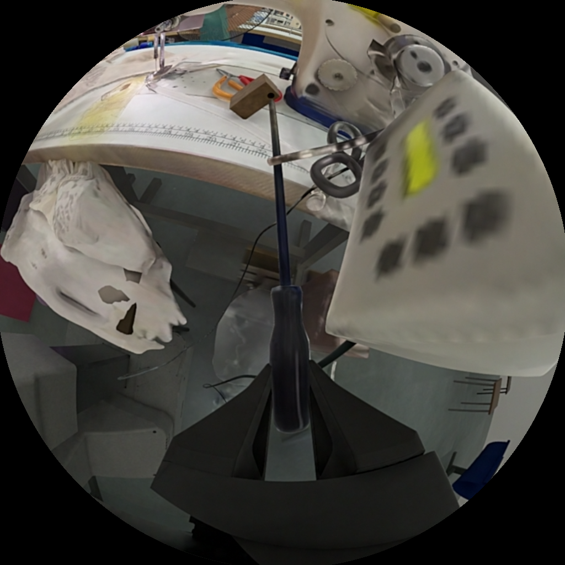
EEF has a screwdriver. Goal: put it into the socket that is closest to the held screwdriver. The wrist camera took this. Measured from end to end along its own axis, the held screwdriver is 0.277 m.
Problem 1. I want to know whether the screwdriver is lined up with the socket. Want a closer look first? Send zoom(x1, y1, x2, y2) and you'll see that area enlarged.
zoom(210, 50, 310, 150)
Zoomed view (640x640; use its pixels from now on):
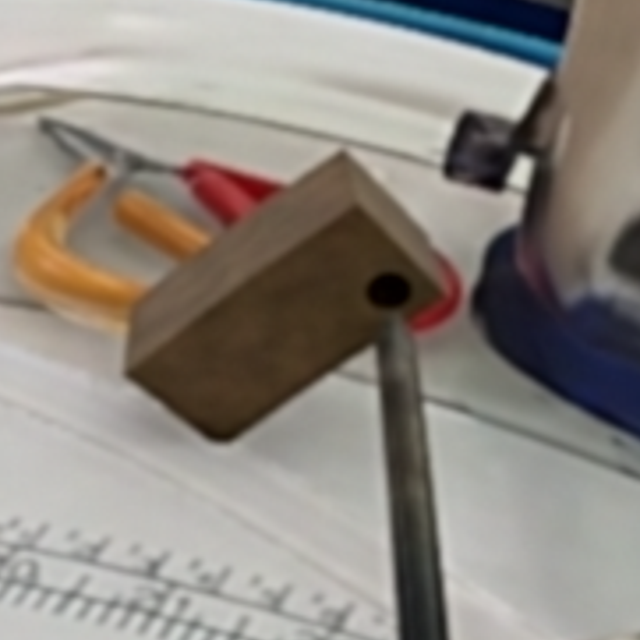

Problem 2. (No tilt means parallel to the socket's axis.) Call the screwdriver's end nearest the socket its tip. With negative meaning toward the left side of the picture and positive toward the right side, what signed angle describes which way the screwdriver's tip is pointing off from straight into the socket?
+4.3°

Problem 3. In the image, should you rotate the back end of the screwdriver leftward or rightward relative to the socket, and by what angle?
Rightward, 4.3°

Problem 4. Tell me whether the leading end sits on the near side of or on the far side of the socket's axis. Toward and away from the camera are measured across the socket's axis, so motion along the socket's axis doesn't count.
Far side

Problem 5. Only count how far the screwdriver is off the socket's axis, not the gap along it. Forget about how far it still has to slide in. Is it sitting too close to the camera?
No

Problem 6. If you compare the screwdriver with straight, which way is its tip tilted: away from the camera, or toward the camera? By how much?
Toward the camera, 2.8 degrees

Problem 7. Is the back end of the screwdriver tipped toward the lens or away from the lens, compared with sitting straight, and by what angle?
Away from the lens, 2.8°

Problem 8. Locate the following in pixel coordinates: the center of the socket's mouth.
(389, 291)

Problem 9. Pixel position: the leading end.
(392, 315)

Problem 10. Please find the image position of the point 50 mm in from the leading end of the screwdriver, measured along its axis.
(403, 475)

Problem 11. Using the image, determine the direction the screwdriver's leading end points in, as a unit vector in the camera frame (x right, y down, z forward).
[-0.06, -0.99, 0.15]

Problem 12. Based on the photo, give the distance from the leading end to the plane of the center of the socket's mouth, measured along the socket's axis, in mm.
3 mm

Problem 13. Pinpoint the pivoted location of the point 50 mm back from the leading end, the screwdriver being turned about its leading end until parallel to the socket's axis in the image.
(427, 456)

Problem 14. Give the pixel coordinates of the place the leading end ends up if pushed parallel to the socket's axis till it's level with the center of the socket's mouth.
(391, 308)
